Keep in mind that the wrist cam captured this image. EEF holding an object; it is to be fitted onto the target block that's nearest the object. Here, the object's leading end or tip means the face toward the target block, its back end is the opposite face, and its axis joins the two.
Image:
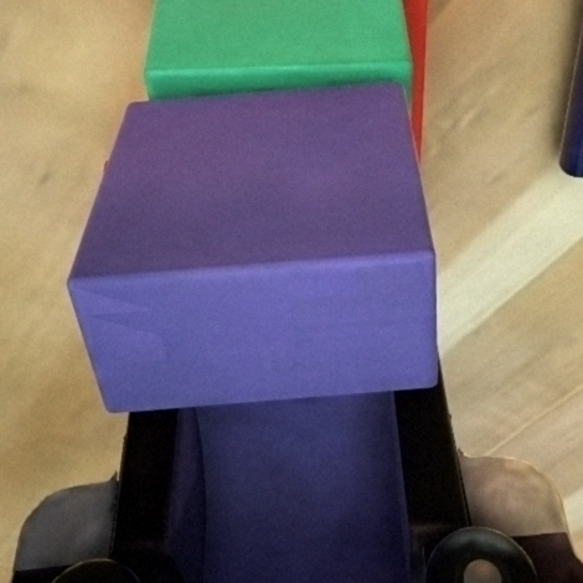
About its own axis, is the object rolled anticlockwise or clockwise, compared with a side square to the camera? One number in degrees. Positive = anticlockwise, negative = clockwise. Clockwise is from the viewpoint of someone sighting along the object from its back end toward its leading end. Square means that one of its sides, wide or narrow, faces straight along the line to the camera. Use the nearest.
6

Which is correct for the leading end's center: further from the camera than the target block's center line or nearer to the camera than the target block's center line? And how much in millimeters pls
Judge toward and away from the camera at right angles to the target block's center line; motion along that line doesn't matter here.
2 mm further

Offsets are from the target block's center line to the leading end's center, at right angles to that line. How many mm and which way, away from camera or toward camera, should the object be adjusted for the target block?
2 mm toward the camera.

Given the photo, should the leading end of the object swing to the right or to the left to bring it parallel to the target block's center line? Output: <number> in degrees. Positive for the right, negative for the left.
0

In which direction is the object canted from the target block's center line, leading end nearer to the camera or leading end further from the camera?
Further

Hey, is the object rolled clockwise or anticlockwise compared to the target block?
Anticlockwise

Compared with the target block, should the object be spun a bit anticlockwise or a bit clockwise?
clockwise
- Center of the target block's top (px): [296, 254]
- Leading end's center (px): [294, 306]
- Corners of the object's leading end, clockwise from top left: [126, 100], [404, 78], [417, 458], [213, 476]
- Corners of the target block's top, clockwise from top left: [137, 73], [415, 60], [405, 378], [214, 389]
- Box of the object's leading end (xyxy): [126, 78, 417, 476]
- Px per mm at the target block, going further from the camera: 4.1
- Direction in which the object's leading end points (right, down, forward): [-0.06, -0.57, 0.82]
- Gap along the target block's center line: 10 mm
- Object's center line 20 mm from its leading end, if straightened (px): [294, 416]
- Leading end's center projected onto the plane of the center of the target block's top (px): [294, 260]
